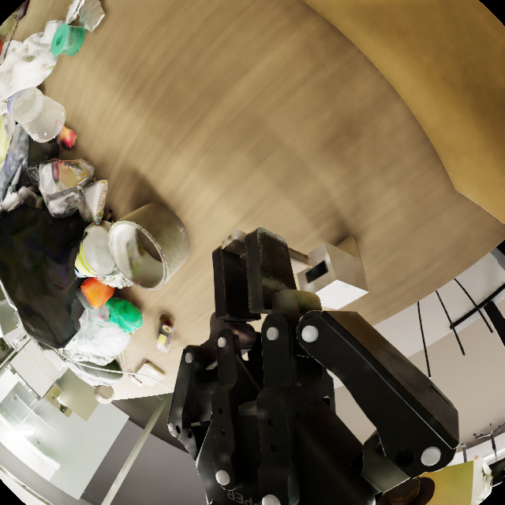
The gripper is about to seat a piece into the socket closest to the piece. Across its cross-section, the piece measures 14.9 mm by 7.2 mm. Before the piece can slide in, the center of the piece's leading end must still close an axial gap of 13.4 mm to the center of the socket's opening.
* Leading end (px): (302, 266)
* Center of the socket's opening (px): (316, 272)
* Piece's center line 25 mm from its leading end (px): (273, 255)
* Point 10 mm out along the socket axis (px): (305, 268)
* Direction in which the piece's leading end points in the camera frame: [0.75, 0.27, 0.60]
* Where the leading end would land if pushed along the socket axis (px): (316, 272)
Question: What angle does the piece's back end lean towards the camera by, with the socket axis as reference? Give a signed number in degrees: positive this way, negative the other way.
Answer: 7
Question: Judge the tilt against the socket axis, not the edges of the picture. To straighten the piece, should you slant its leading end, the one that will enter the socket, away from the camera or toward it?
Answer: toward
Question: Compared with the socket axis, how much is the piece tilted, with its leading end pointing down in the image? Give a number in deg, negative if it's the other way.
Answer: 0
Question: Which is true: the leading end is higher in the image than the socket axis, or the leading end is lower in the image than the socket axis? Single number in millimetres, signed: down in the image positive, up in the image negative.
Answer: 0
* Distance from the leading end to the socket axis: 0 mm
